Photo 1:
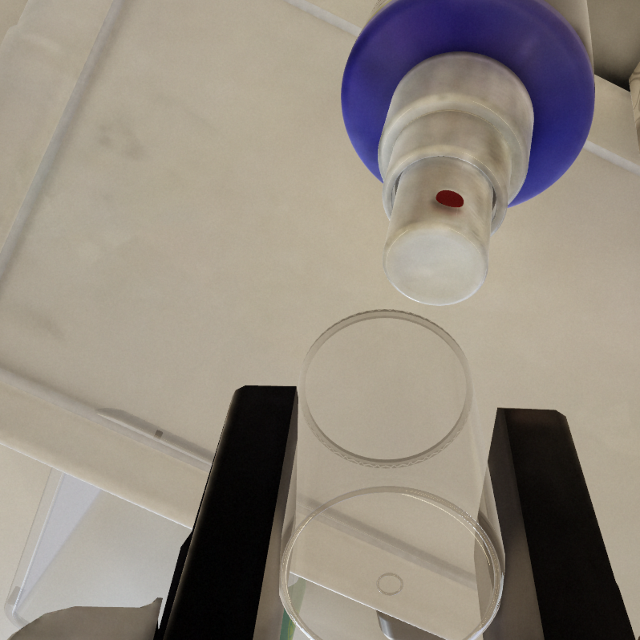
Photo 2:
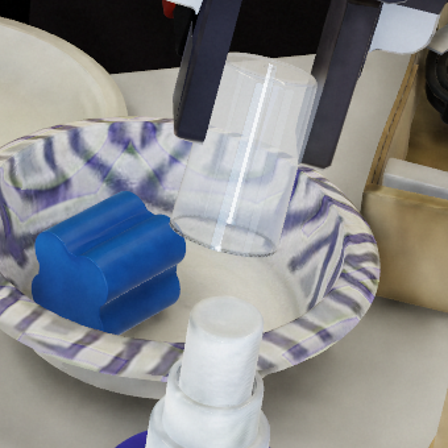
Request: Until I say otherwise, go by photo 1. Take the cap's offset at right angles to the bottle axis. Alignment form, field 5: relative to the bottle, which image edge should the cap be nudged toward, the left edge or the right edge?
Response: Right edge
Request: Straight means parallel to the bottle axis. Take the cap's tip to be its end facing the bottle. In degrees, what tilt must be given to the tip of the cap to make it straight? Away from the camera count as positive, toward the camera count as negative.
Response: -19.4°
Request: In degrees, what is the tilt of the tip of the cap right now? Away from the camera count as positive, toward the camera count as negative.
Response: +19.4°
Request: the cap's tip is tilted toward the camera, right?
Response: no
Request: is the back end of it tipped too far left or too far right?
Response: right
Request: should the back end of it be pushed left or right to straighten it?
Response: left
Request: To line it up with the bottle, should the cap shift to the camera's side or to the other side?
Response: the camera's side
